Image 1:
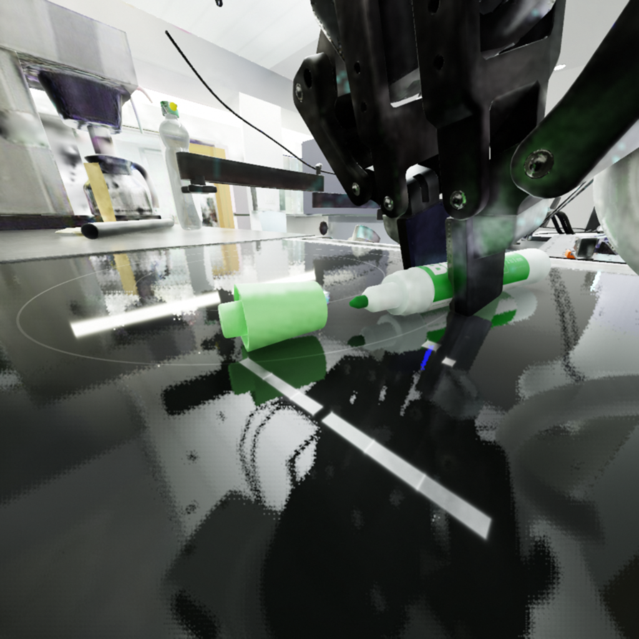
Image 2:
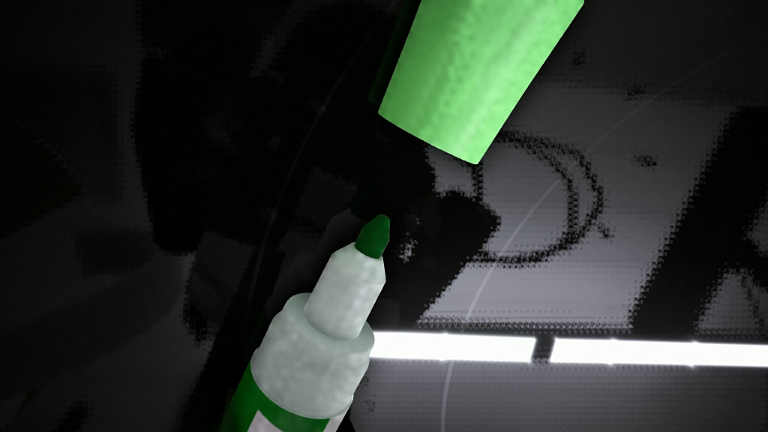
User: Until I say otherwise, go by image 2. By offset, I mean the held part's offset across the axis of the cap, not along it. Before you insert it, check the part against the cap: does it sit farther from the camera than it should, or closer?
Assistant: Farther
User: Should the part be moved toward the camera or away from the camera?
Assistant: toward the camera
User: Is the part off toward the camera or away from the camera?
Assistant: away from the camera
